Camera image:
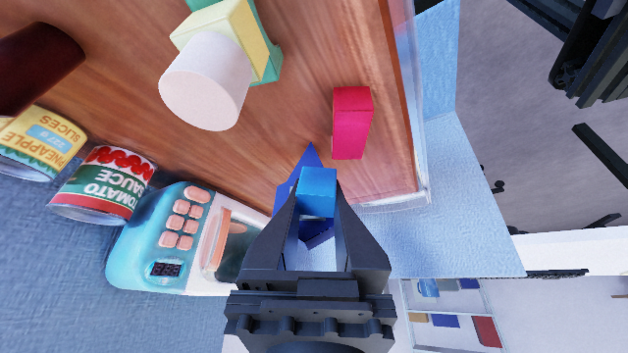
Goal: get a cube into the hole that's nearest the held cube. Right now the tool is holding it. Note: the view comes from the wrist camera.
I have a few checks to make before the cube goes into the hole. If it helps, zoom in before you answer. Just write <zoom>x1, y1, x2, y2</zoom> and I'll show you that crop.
<zoom>240, 120, 360, 240</zoom>
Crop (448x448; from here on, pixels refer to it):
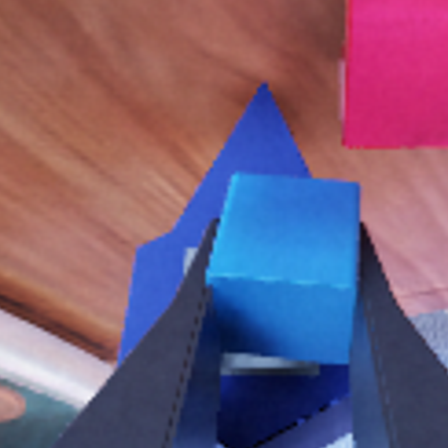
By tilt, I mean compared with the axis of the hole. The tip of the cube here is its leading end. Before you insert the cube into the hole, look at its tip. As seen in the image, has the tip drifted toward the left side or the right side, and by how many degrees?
The left side, 5.4 degrees
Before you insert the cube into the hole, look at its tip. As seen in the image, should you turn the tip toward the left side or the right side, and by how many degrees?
The right side, 5.4 degrees
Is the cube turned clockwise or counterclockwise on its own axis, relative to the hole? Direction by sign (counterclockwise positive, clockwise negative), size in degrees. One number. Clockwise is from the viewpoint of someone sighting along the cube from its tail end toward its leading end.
-4.6
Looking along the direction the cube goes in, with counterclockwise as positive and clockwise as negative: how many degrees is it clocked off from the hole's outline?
-4.6°
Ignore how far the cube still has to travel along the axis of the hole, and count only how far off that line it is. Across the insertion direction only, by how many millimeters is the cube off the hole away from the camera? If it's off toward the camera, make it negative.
-6 mm
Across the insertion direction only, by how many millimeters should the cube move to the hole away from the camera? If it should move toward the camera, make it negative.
+6 mm
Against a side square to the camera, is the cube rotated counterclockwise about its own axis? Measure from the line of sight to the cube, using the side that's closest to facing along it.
No
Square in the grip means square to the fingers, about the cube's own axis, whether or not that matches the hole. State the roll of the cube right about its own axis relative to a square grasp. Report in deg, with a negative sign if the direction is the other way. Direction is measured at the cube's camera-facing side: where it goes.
-6.0
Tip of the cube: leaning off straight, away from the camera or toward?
Toward
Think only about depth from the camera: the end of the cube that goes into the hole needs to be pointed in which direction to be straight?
Away from the camera
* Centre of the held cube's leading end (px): [290, 306]
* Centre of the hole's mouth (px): [248, 308]
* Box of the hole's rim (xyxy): [180, 254, 312, 367]
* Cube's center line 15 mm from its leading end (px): [289, 266]
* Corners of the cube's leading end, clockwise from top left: [238, 253], [356, 264], [349, 366], [217, 352]
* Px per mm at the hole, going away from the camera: 3.6
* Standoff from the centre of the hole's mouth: 9 mm
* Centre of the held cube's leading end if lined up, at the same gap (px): [244, 292]
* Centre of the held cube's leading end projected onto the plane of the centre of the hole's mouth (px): [292, 322]
